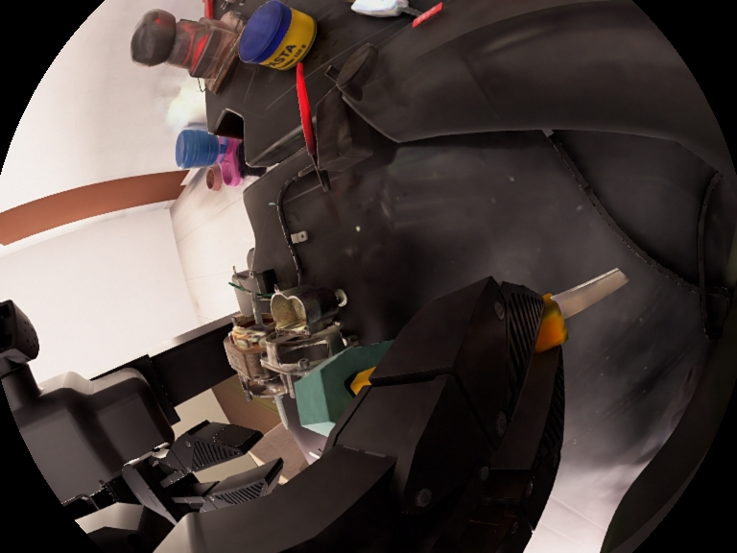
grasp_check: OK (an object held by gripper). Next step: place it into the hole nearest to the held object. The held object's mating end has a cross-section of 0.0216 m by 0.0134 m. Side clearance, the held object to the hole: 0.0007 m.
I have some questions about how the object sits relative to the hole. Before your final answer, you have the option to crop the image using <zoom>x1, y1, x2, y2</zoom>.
<zoom>310, 330, 410, 430</zoom>
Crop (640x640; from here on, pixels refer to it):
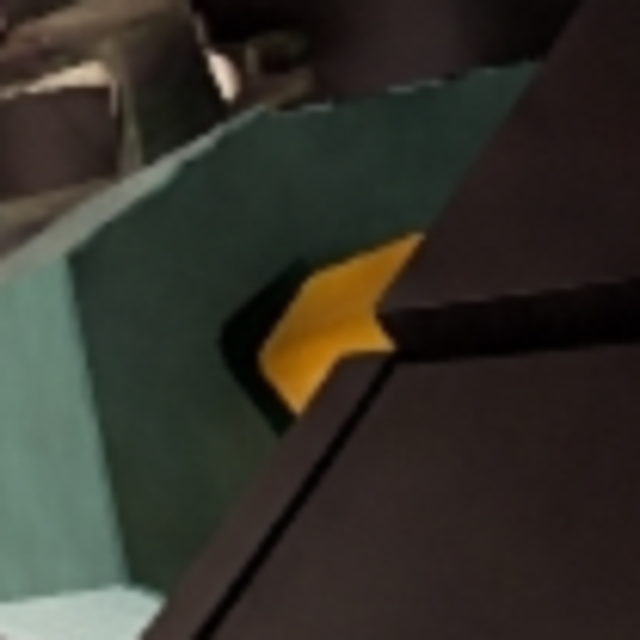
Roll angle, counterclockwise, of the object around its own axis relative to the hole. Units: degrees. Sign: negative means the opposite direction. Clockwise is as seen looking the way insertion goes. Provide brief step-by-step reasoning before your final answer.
Across its leading end, its midline runs from (273, 320) to (394, 476)
Matched to the hole, that would run from (280, 311) to (388, 486)
So it's rolled about 8° counterclockwise
=> +8
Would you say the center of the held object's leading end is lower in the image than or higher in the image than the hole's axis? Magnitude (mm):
Lower, 1.1 mm
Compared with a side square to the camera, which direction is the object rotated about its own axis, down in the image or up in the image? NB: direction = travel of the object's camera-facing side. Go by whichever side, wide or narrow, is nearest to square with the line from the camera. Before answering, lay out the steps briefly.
Across its leading end, its midline runs from (273, 320) to (394, 476)
Square to the camera, that would run from (305, 297) to (364, 504)
So it's rolled about 33° down in the image
=> Down
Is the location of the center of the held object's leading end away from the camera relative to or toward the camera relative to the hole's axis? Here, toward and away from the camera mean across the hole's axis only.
Toward
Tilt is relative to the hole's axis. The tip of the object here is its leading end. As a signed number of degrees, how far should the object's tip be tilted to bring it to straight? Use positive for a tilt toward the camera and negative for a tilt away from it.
-13°
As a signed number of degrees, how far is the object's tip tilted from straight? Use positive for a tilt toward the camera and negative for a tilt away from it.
+13°
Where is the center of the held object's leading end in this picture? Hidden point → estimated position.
(335, 401)
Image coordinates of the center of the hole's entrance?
(325, 392)
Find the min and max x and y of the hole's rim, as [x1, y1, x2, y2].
[204, 253, 437, 533]
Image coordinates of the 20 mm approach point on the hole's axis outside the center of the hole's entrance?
(466, 344)
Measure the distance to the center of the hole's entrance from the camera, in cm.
16.2 cm
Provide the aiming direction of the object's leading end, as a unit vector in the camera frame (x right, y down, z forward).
[-0.77, 0.45, 0.45]
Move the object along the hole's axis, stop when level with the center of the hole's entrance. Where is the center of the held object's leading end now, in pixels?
(318, 406)
